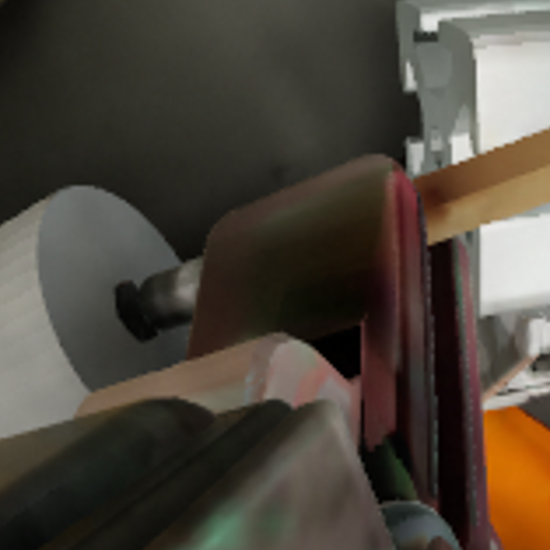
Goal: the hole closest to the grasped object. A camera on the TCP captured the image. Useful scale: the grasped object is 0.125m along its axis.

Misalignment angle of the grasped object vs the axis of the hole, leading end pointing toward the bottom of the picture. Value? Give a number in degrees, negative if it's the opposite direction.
-6

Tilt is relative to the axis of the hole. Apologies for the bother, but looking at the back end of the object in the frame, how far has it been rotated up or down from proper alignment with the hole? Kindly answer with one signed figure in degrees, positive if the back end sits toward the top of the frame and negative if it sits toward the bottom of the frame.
-6°

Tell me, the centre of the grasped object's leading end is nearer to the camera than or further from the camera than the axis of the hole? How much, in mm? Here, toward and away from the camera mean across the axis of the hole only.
Further, 1.9 mm

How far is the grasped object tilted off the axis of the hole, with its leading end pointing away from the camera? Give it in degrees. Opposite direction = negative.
7
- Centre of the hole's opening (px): (135,311)
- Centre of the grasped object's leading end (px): (154,305)
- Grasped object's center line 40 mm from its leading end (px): (481,190)
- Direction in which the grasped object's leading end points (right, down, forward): [-0.81, 0.32, 0.48]
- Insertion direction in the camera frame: [-0.82, 0.44, 0.37]
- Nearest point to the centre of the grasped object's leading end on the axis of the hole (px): (145,306)
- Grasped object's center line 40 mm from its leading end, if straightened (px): (470,144)
